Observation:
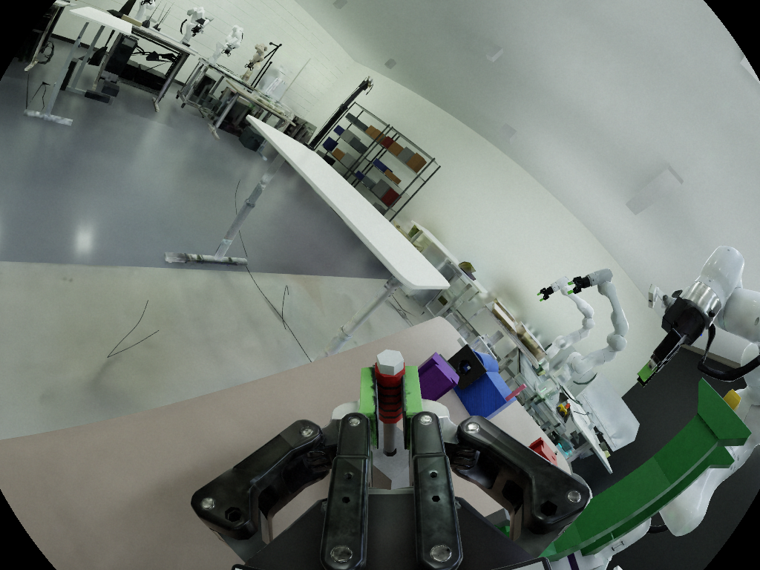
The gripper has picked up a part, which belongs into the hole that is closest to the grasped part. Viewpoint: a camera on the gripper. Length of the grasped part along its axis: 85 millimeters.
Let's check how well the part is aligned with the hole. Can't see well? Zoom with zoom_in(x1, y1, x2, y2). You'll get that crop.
zoom_in(340, 390, 440, 490)
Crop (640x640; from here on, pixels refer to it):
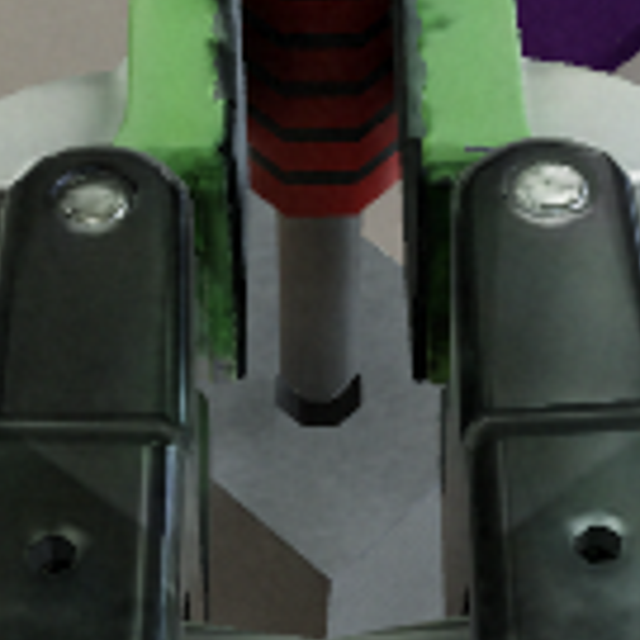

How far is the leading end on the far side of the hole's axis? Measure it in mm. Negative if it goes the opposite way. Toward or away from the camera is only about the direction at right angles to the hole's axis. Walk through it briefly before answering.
Leading end at (318, 385), hole at (319, 390)
Gap along the axis ≈ 5.4 mm
Pushed straight in, it lands at (317, 408)
Its miss has a component of 17.6 px towards the camera
Scale that way ≈ 7.69 px/mm
Offset = 17.6 / 7.69 = 2.3 mm
Answer: -2.3

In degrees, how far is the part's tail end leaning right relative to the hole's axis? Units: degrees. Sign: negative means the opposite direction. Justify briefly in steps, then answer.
Leading end at (318, 385)
50 mm back along its center line: (319, 91)
If it were straight, that would be at (331, 110)
The difference has a component of 12.9 px left
At about 11.47 px/mm, that's 12.9 / 11.47 = 1.1 mm
Its tail end leans asin(1.1 / 50) = 1° that way, so its leading end points right
Answer: -1

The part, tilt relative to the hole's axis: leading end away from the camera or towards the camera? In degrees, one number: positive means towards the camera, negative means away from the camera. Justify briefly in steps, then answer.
If it were straight, the part would be seen about 29° from end-on
It's seen about 32° from end-on
Its tail end leans 32 - 29 = 3° away from the camera, so its leading end points towards the camera
Answer: 3

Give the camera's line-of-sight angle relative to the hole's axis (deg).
29°

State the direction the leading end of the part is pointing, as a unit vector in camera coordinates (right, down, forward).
[0.02, 0.89, 0.45]

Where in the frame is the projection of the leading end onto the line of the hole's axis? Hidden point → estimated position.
(320, 367)
